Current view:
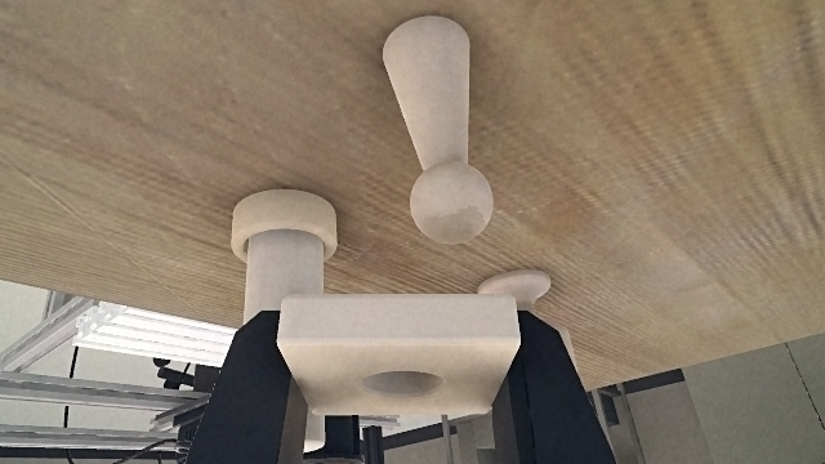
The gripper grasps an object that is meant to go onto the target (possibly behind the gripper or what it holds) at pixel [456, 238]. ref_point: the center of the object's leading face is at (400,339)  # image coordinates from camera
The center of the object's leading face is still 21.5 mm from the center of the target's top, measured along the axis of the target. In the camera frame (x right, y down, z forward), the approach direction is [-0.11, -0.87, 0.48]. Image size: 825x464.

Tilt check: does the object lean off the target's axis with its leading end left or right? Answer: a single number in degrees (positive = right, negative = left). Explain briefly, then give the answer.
Leading end at (400,339)
10 mm back along its center line: (400,384)
If it were straight, that would be at (404,385)
The difference has a component of 4.0 px left
At about 4.78 px/mm, that's 4.0 / 4.78 = 0.8 mm
Its back end leans asin(0.8 / 10) = 5° that way, so its leading end points right
Answer: 5

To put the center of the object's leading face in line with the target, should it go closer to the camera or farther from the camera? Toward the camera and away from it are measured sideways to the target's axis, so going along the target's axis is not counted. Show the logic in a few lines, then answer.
Leading end at (400,339), target at (456,238)
Gap along the axis ≈ 21.5 mm
Pushed straight on, it lands at (391,251)
Its miss has a component of 5.1 px farther from the camera
Scale that way ≈ 1.94 px/mm
Offset = 5.1 / 1.94 = 2.6 mm
Answer: Closer

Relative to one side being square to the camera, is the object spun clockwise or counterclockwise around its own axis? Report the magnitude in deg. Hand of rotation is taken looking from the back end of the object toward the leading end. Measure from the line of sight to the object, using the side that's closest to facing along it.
0°

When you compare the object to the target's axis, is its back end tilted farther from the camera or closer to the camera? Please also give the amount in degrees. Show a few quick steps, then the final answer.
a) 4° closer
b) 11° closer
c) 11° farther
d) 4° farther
If it were straight, the object would be seen about 72° from end-on
It's seen about 68° from end-on
Its back end leans 72 - 68 = 4° closer to the camera, so its leading end points farther from the camera
Answer: a

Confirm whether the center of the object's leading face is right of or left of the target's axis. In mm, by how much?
15.6 mm left

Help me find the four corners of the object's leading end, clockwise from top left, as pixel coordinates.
(281,291), (517,289), (485,373), (315,375)

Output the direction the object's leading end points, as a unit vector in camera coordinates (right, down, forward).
[-0.02, -0.83, 0.55]

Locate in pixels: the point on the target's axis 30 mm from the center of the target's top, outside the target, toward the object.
(478,365)
